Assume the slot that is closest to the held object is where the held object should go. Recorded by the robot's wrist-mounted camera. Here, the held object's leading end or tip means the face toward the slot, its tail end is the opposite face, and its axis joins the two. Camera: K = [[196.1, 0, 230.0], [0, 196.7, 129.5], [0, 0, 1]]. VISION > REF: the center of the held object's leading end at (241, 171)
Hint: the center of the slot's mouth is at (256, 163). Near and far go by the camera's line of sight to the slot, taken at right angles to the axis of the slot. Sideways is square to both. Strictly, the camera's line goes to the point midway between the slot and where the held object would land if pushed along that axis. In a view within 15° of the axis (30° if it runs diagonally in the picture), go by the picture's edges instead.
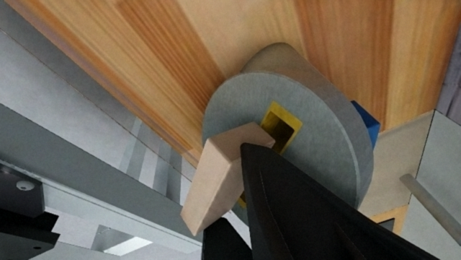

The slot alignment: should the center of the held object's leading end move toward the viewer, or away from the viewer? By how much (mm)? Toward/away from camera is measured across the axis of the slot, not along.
toward, 5.4 mm
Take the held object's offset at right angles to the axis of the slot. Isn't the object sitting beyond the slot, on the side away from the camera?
Yes
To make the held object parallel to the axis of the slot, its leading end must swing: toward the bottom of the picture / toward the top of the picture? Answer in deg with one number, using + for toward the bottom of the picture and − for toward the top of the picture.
0
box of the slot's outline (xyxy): [229, 110, 295, 203]
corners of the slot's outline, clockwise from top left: (270, 110), (295, 130), (245, 203), (229, 185)
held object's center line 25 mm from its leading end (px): (204, 192)
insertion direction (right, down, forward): [0.70, -0.25, 0.67]
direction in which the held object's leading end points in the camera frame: [0.70, -0.25, 0.67]
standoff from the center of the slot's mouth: 6.6 mm
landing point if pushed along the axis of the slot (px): (249, 166)
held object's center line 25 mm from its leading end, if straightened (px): (204, 192)
